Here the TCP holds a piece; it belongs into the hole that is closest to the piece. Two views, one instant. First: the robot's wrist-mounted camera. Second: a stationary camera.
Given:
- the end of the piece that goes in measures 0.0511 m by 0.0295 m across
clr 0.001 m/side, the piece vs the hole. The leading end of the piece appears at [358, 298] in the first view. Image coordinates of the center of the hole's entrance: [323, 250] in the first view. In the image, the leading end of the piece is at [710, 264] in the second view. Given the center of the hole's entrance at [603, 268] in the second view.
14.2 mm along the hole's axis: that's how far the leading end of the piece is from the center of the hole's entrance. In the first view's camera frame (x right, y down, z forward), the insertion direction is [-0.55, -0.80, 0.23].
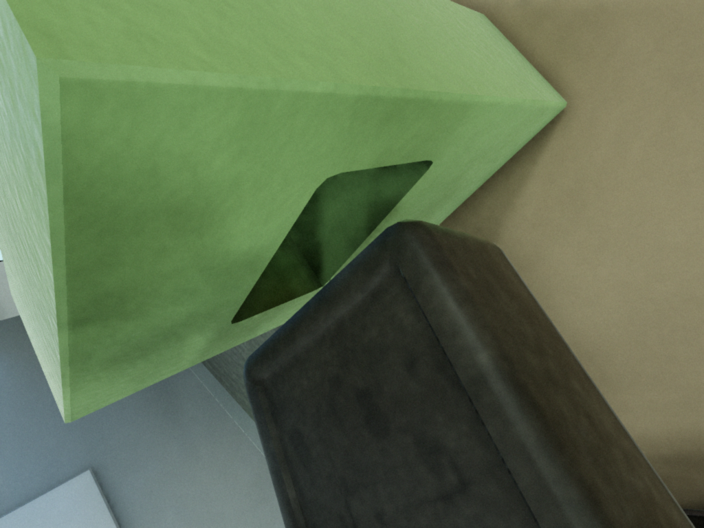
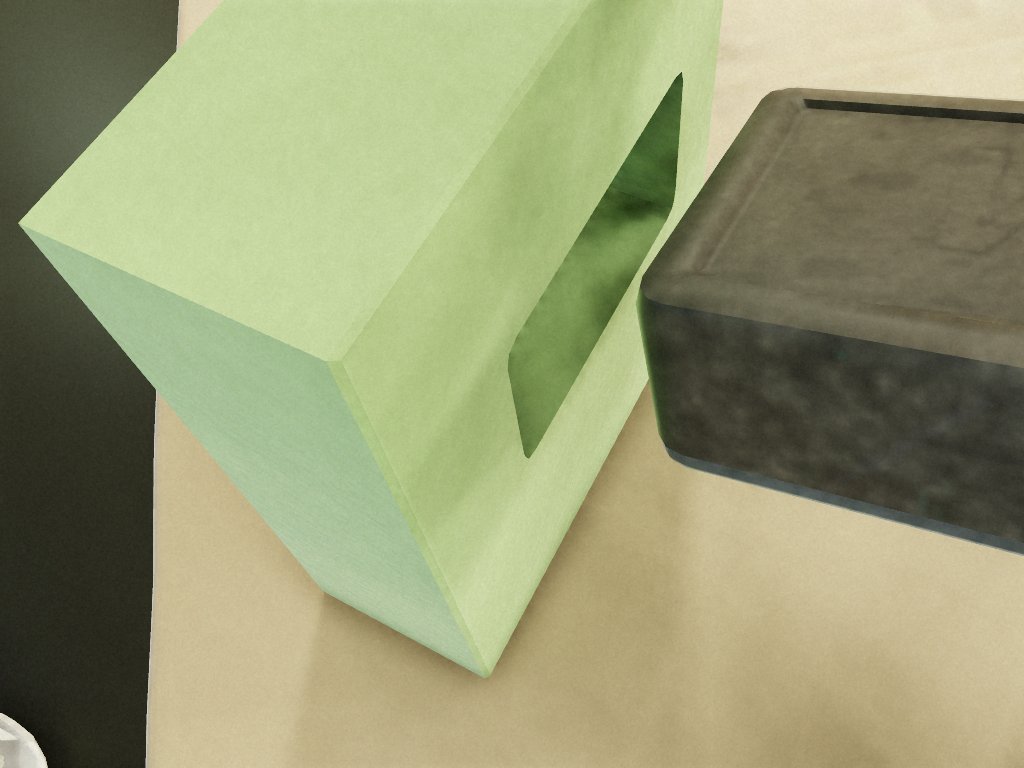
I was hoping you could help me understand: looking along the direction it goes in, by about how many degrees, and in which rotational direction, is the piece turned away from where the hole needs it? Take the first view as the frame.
12° clockwise
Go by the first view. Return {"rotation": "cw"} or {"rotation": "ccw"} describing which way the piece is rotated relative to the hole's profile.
{"rotation": "cw"}
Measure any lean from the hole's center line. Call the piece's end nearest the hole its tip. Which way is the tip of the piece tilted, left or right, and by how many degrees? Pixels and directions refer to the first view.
Right, 8 degrees
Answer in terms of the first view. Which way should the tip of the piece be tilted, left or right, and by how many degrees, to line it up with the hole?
Left, 8 degrees
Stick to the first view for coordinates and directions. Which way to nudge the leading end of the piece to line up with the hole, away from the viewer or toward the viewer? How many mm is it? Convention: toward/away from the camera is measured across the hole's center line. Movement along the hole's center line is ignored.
Away, 5.7 mm
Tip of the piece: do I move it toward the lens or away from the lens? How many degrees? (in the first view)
Toward the lens, 12°
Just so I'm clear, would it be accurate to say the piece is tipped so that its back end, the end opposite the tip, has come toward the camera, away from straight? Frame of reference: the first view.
Yes
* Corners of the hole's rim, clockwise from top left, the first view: [325, 174], [438, 158], [322, 287], [227, 326]
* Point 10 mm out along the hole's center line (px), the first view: [348, 286]
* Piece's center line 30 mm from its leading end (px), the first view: [429, 452]
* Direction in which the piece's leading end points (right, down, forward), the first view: [-0.39, -0.82, 0.43]
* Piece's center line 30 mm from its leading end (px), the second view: [939, 298]
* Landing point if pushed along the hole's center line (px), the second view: [617, 230]
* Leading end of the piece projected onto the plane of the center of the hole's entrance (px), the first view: [320, 242]
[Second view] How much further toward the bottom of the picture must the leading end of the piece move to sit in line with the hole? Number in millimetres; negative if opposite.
5.7
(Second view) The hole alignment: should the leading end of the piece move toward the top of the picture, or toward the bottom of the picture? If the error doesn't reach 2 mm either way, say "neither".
Down
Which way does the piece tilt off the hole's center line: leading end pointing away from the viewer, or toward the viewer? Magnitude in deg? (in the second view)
Away, 10°
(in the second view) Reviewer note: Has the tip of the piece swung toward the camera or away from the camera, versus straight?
The tip has swung 10° away from the camera.
